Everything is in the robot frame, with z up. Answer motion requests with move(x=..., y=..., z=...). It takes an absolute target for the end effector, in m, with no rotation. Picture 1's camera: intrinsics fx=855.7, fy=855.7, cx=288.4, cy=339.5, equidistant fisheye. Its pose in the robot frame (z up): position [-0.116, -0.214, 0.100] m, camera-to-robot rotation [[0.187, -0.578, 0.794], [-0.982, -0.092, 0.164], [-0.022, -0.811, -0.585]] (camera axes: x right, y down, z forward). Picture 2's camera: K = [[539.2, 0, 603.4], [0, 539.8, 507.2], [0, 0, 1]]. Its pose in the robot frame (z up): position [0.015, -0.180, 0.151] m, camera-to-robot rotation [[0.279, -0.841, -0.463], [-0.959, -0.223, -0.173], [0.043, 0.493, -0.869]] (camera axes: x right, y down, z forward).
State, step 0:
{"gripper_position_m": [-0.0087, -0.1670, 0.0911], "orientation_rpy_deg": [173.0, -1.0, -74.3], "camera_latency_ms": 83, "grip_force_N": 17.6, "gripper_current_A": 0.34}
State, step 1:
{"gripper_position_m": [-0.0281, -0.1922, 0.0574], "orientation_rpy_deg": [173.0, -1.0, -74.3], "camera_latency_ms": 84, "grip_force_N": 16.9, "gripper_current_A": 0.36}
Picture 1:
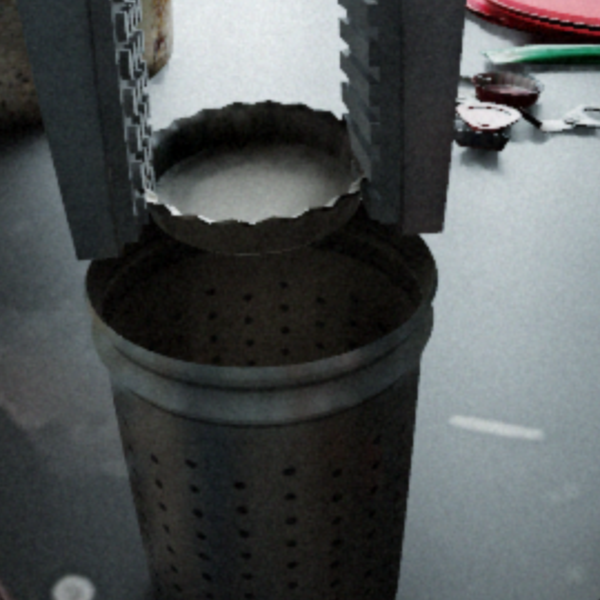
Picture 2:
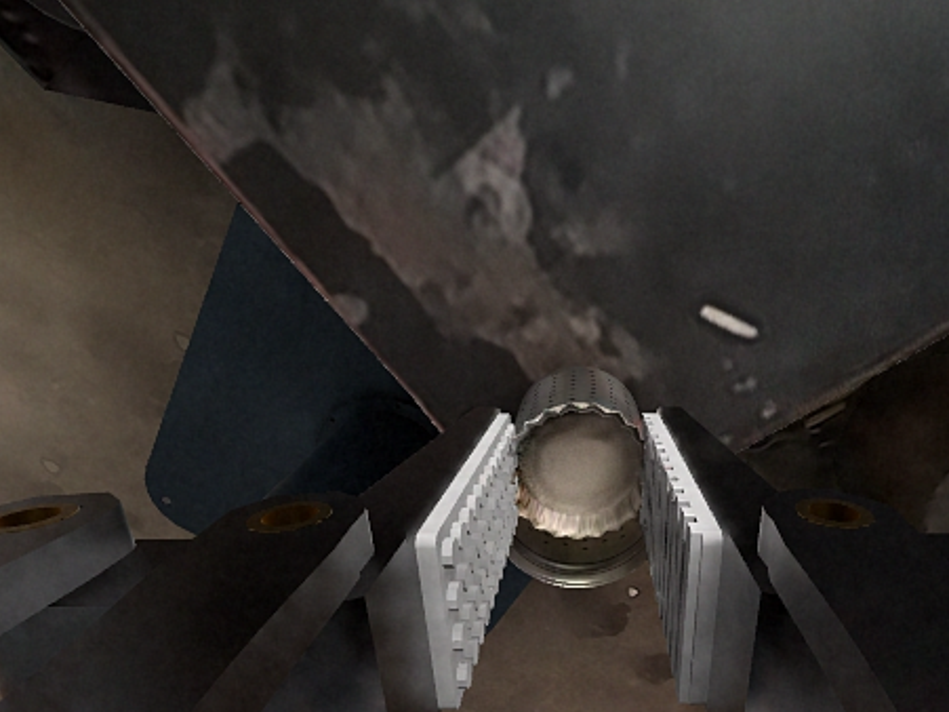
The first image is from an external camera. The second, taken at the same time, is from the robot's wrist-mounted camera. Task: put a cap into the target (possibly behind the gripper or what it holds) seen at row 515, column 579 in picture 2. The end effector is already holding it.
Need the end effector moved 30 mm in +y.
move(x=-0.0281, y=-0.1622, z=0.0574)
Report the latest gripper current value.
0.36 A
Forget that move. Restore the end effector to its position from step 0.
move(x=-0.0087, y=-0.1670, z=0.0911)
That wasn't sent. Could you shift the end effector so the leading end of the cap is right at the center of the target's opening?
move(x=-0.0408, y=-0.1956, z=0.0561)
